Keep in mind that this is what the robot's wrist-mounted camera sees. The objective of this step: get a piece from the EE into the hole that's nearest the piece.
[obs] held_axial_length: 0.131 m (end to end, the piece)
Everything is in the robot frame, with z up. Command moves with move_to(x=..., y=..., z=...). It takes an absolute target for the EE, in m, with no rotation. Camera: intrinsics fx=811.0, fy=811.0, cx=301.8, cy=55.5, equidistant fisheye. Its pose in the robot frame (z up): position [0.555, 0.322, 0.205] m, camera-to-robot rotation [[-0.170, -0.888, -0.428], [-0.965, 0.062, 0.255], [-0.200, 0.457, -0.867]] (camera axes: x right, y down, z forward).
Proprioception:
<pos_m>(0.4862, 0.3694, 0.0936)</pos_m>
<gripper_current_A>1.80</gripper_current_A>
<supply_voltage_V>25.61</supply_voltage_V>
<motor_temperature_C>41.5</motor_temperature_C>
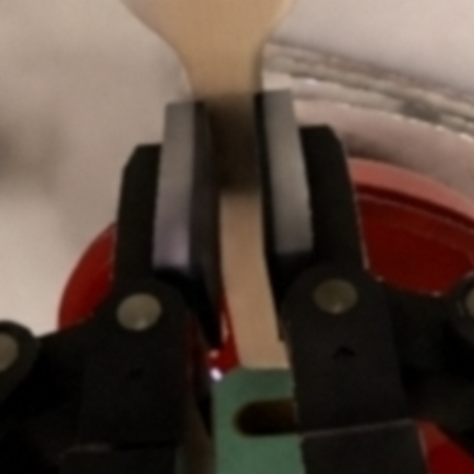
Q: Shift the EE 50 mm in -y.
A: move_to(x=0.4862, y=0.3194, z=0.0936)
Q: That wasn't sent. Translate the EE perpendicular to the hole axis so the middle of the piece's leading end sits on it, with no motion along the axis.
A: move_to(x=0.4862, y=0.3724, z=0.0929)
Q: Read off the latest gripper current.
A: 1.80 A
